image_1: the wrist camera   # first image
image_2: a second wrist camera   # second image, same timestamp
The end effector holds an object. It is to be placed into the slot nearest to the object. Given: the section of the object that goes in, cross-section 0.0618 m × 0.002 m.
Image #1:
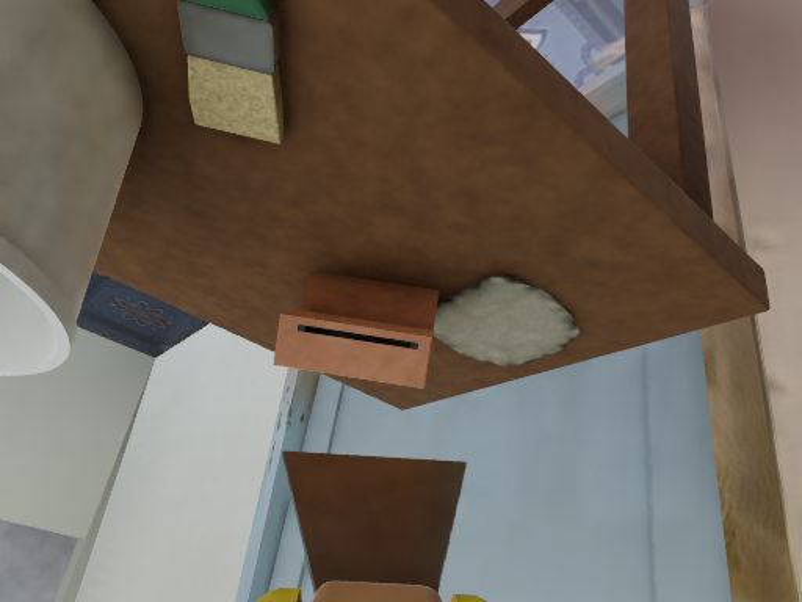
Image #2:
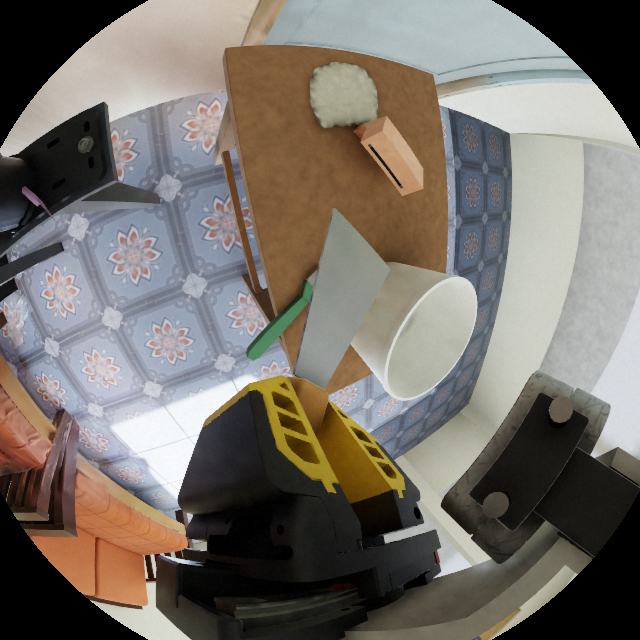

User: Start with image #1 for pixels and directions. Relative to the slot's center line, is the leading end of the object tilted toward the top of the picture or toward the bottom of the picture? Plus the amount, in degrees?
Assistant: 1° up
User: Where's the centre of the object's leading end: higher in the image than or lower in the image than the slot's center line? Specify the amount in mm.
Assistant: 27.4 mm lower
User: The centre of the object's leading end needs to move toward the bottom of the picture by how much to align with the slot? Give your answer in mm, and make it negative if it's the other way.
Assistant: -27.4
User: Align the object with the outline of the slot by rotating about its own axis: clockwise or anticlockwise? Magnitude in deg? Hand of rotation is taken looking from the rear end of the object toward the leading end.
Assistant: 4° clockwise
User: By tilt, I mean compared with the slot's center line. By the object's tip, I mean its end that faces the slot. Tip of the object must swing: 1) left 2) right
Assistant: 2
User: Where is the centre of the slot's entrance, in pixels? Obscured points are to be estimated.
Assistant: (357, 336)
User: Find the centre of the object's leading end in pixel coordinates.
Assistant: (375, 458)
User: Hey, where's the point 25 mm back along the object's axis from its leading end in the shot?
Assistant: (374, 482)
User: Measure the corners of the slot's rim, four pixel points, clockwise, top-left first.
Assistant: (305, 325), (411, 342), (410, 348), (304, 331)
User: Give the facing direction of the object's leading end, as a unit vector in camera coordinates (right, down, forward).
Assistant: [-0.04, -0.04, 1.00]
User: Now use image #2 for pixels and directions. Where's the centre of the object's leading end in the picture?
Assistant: (364, 240)
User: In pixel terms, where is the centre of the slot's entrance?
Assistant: (386, 167)
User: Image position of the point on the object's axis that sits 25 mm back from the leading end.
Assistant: (354, 267)
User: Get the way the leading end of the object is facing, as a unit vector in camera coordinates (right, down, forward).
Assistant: [0.35, -0.85, 0.40]
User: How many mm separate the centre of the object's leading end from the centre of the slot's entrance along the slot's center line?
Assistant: 158.8 mm
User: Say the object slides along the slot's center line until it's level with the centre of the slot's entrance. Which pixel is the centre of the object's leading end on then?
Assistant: (388, 139)
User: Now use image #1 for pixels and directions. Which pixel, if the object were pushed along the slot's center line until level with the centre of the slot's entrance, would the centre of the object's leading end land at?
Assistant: (402, 383)
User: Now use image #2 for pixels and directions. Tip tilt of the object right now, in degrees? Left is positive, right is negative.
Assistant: -4°
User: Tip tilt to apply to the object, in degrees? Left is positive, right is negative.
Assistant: +4°
